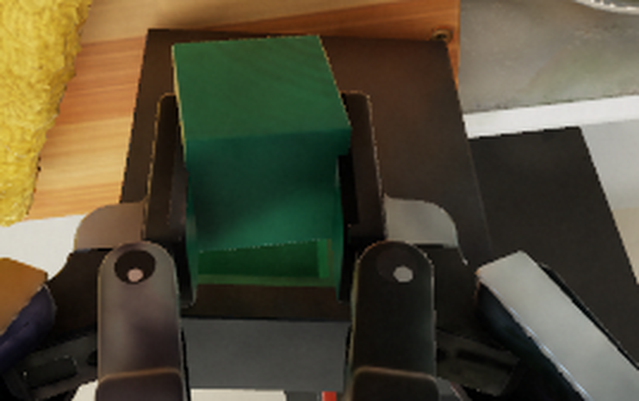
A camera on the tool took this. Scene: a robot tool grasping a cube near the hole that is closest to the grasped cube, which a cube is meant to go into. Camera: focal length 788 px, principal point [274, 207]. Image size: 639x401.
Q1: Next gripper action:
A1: Swing the cube's back end 4° closer to the camera, pivoting on its leading end. Roll it 9° clockwise, as seen from its back end. Move the cube 1.4 mm right and 8.9 mm farther from the camera. Then guide it straight in.
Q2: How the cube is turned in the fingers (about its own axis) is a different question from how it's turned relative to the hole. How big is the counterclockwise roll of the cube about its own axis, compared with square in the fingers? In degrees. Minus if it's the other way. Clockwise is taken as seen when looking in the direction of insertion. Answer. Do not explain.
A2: 8
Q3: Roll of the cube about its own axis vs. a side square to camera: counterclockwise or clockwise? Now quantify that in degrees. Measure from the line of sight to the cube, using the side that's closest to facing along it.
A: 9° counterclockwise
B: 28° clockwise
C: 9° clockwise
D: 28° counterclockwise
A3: A
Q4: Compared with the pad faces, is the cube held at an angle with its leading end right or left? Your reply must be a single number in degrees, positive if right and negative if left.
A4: -2
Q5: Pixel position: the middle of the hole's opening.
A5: [259, 221]
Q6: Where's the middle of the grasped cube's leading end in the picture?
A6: [254, 195]
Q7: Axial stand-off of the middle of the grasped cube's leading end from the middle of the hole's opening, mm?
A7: 19.7 mm
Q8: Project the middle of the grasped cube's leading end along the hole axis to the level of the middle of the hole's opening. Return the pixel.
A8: [251, 251]
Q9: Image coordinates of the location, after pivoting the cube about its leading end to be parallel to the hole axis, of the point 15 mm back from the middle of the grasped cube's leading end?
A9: [257, 144]
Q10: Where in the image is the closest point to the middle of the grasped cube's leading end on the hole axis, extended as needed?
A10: [262, 164]
